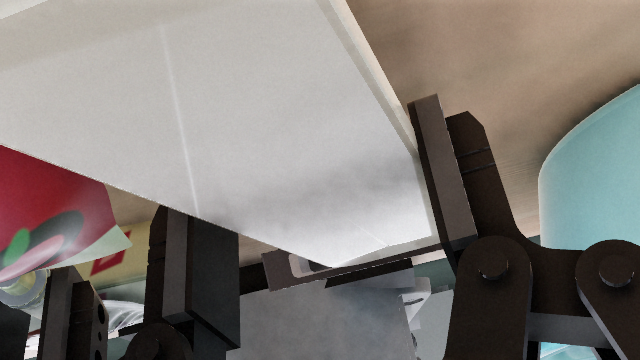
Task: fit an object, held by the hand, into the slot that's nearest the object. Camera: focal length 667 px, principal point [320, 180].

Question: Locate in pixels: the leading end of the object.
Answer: [397, 245]
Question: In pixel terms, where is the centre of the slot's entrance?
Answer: [362, 248]
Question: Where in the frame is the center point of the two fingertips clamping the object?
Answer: [315, 170]
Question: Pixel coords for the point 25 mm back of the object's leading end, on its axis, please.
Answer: [383, 234]
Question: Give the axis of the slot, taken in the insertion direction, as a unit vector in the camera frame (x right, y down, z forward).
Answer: [0.13, 0.10, 0.99]
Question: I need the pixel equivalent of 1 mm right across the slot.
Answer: 2.5
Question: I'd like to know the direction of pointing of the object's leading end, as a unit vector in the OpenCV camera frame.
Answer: [0.29, 0.22, 0.93]
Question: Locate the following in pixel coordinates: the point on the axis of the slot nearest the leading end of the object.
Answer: [359, 248]
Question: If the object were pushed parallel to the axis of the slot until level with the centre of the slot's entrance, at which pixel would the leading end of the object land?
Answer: [398, 245]
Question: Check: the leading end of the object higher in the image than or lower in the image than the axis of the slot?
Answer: Higher
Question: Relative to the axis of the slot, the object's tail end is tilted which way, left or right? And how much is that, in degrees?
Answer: 9° left
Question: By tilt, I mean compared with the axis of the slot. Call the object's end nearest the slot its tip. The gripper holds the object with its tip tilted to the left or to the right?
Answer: The tip is tilted to the right.
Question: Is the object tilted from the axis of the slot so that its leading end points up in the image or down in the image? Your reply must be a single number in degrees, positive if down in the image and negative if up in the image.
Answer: 7
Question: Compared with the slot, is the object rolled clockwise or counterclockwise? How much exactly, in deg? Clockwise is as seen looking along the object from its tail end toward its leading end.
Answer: 0°
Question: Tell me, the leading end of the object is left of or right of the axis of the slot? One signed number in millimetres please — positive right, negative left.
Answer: 14.0
